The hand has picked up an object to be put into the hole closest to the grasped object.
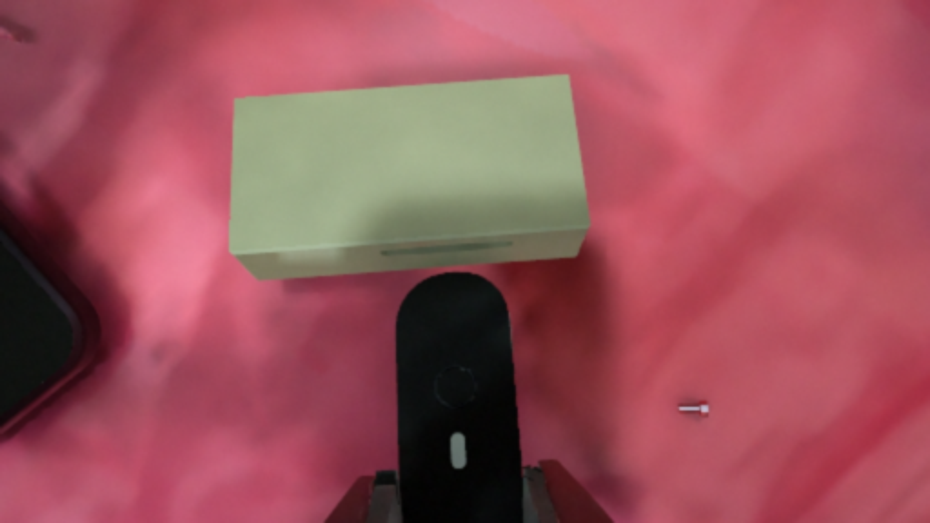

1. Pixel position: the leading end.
[449, 273]

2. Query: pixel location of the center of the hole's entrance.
[447, 248]

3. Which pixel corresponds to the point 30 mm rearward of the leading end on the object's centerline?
[460, 475]

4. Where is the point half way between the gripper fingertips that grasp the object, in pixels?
[461, 505]

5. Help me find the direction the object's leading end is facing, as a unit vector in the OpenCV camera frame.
[-0.06, -0.93, 0.35]

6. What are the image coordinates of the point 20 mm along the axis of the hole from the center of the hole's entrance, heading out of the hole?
[457, 387]

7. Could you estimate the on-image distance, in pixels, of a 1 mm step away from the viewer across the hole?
2.4

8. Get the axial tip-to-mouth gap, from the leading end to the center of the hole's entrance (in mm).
1.1 mm

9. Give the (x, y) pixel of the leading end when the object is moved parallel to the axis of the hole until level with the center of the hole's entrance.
[449, 266]

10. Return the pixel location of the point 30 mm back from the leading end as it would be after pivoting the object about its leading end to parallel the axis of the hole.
[464, 475]

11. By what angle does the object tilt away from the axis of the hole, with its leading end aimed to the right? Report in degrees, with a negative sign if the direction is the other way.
1.1

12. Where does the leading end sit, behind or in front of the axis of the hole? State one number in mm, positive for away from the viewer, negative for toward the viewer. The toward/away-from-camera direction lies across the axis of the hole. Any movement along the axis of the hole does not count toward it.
8.3

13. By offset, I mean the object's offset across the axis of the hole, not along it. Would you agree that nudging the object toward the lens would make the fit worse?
No

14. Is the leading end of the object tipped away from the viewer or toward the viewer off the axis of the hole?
Away

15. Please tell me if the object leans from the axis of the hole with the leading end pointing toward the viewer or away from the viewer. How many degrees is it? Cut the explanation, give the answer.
Away, 1.9 degrees
